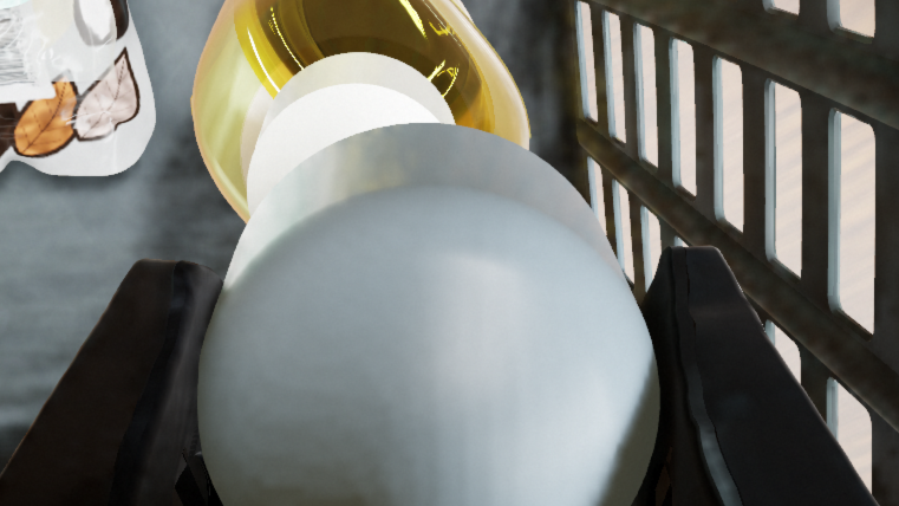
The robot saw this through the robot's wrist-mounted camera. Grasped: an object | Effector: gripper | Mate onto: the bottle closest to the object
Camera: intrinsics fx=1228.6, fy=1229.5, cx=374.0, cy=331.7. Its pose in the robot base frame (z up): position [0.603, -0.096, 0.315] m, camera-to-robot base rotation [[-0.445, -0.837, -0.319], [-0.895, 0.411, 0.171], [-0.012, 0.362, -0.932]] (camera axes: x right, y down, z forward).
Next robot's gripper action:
Move the object 7.2 mm to the left and 2.7 mm toward the bottom of the picture. Then slide it straight on.

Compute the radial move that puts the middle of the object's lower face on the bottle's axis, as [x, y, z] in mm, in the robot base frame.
[0.8, 7.6, 0.0]

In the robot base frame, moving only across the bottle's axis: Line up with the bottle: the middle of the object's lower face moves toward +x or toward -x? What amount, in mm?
0.8 mm +x

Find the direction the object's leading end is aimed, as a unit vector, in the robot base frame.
[-0.01, -0.01, -1.00]

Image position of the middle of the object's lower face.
[422, 318]

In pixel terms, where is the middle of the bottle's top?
[355, 195]

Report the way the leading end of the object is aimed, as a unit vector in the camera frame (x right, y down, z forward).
[0.02, -0.36, 0.93]

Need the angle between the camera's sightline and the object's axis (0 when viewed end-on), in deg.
20.3

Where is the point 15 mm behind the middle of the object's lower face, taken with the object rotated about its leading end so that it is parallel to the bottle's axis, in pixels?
[427, 388]

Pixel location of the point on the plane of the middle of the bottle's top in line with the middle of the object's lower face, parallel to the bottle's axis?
[412, 174]
